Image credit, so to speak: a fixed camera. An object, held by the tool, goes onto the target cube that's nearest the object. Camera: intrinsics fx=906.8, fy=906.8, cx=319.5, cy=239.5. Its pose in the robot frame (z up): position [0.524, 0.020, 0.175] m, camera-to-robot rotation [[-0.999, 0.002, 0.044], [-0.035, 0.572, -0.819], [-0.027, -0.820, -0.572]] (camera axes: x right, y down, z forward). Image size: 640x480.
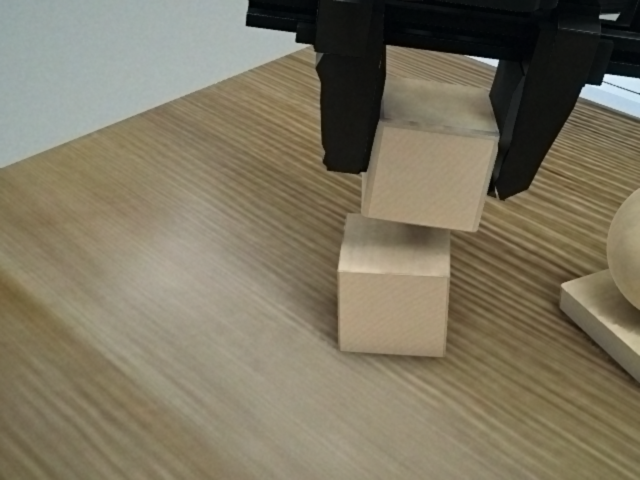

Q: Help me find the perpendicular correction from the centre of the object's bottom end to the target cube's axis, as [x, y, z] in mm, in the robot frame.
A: [5.7, 5.8, 0.0]
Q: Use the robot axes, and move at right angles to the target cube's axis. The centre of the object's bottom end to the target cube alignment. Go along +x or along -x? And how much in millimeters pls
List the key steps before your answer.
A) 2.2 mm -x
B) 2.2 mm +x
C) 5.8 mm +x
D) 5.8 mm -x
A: Move right ≈ -5.4 mm, along [-1.00, 0.06, 0.00]
Move to the far side ≈ -6.1 mm, along [-0.06, -1.00, 0.00]
x: -5.4 × -1.0 + -6.1 × -0.06 = 5.8 mm
Final answer: C
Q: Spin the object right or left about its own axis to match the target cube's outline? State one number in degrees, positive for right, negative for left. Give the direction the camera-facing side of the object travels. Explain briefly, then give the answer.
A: Across its leading end, its midline runs from (360, 188) to (473, 204)
Matched to the target cube, that would run from (360, 187) to (473, 205)
So it's rolled about 2° right
Final answer: -2
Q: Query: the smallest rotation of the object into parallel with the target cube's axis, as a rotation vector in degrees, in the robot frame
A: [-2, 8, 0]
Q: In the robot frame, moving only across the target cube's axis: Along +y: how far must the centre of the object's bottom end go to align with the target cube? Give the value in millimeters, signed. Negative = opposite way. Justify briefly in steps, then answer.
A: Move right ≈ -5.4 mm, along [-1.00, 0.06, 0.00]
Move to the far side ≈ -6.1 mm, along [-0.06, -1.00, 0.00]
y: -5.4 × 0.06 + -6.1 × -1.0 = 5.8 mm
Final answer: 5.8
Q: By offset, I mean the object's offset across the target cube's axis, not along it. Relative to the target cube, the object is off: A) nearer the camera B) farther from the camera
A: B
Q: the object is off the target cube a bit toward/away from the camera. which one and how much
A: away, 6.1 mm
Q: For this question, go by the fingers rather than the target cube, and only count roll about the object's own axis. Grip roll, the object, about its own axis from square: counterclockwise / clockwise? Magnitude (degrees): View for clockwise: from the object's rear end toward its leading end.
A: 1° clockwise
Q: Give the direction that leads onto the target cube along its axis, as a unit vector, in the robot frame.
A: [0.00, 0.00, -1.00]
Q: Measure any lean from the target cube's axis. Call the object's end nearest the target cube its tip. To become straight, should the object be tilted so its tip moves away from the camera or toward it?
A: It should be tilted so its tip moves away from the camera.
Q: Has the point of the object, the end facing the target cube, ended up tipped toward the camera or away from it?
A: Toward the camera
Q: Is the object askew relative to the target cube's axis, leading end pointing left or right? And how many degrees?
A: 8° left
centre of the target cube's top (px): (395, 242)
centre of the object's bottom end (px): (416, 196)
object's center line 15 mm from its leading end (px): (426, 148)
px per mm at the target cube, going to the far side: 2.1
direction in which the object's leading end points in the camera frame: [-0.12, 0.83, 0.55]
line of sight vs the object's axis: 60°
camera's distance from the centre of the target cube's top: 25.4 cm
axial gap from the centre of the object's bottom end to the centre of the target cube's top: 11.5 mm
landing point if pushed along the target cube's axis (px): (415, 230)
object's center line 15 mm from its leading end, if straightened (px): (418, 149)
